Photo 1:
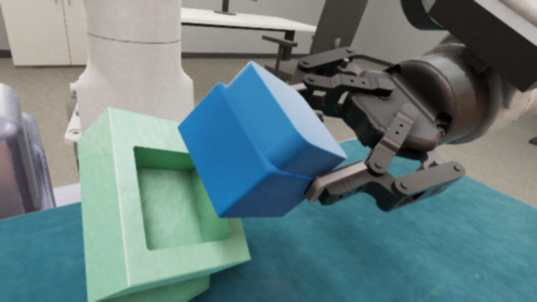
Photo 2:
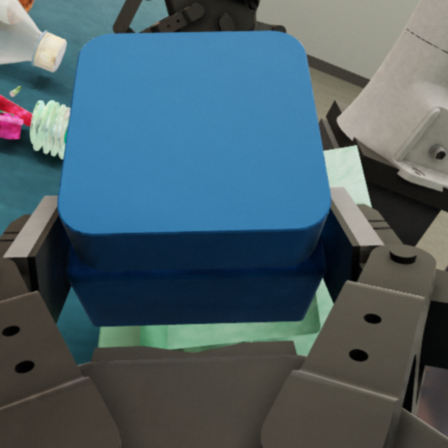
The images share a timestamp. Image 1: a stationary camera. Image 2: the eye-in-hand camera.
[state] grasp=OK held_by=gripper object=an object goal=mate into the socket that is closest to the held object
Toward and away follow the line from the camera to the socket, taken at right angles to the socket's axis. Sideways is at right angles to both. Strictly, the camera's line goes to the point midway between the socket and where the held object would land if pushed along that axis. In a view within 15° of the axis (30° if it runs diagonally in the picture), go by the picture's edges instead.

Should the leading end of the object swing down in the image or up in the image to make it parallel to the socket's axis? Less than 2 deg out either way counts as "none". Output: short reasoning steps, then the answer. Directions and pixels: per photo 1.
Leading end at (232,174)
50 mm back along its center line: (288,122)
If it were straight, that would be at (293,139)
The difference has a component of 16.7 px up in the image
At about 1.74 px/mm, that's 16.7 / 1.74 = 9.6 mm
Its back end leans asin(9.6 / 50) = 11° that way, so its leading end points down in the image
So: up

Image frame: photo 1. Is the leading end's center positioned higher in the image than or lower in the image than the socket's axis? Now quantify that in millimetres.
3.9 mm lower

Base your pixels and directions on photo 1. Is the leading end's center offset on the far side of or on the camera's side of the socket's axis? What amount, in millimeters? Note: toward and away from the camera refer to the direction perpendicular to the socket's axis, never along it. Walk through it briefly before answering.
Photo 1: leading end at (232,174), socket at (185,195)
Photo 2: leading end at (196,226), socket at (224,259)
Let g be the gap along the axis, d the offset away from photo 1's camera, and s the offset downward in photo 1
s ≈ 3.9 mm
In photo 1 it looks 31.7 mm out along the axis: 0.66 g + 0.75 d - 0.01 s = 31.7
In photo 2 it looks 13.7 mm out along the axis: 0.52 g - 0.85 d - 0.04 s = 13.7
Solving: g = 39.3 mm, d = 7.7 mm
So: 7.7 mm to the far side

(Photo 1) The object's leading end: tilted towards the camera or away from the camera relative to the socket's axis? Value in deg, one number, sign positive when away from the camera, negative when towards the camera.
-12

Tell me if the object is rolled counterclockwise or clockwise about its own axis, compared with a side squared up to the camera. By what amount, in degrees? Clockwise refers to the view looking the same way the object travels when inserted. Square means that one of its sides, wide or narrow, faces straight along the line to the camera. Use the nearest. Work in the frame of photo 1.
31 deg clockwise
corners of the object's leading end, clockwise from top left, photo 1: (176,125), (242,145), (283,217), (218,218)
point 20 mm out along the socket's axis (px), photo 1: (203,184)
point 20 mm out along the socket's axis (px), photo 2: (212,233)
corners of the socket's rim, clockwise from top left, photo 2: (149,202), (299,178), (321,332), (138,353)
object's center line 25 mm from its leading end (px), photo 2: (195,189)
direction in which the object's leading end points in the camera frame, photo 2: [0.00, 0.57, 0.82]
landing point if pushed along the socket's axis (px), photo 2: (224,279)
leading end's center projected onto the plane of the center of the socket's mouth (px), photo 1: (195,195)
